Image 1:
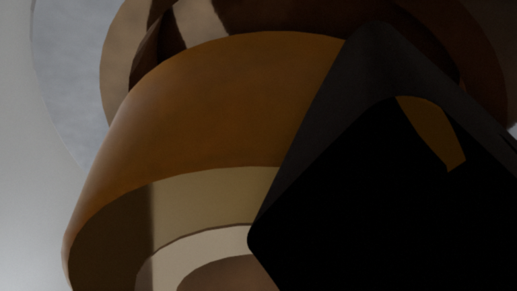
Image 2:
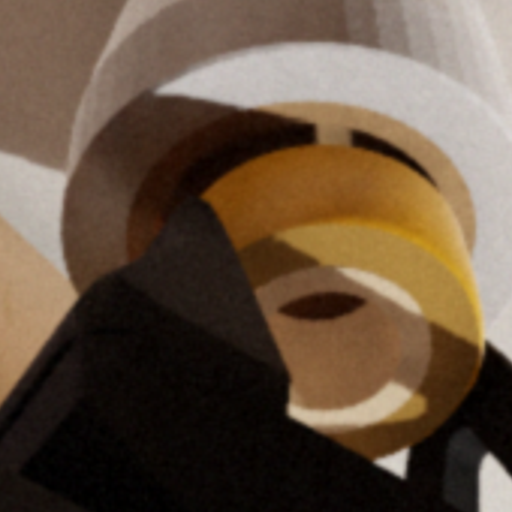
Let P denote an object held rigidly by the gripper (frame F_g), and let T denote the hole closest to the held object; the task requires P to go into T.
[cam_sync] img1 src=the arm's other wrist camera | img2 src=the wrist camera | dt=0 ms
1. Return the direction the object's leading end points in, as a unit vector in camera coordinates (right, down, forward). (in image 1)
[0.07, -0.69, 0.72]
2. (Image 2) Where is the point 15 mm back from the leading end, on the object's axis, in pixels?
(325, 334)
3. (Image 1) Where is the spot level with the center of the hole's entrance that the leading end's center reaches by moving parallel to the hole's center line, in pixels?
(288, 146)
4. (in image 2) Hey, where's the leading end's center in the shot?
(318, 265)
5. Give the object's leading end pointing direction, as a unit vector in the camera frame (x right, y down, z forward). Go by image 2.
[-0.04, -0.39, 0.92]
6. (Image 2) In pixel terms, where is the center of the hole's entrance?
(301, 240)
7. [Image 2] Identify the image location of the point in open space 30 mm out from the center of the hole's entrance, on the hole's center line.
(312, 401)
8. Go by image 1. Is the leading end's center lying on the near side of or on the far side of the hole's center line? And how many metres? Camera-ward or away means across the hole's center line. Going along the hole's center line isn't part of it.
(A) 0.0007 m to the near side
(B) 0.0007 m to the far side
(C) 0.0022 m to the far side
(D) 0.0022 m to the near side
C
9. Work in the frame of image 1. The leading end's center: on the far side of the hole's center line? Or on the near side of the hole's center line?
Far side
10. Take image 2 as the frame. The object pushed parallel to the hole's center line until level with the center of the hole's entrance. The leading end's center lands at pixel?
(315, 239)
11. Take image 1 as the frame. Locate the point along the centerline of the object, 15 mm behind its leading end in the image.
(275, 279)
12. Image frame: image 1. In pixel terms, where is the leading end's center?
(281, 175)
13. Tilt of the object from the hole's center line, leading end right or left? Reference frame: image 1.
Left
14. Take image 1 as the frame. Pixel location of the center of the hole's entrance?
(289, 134)
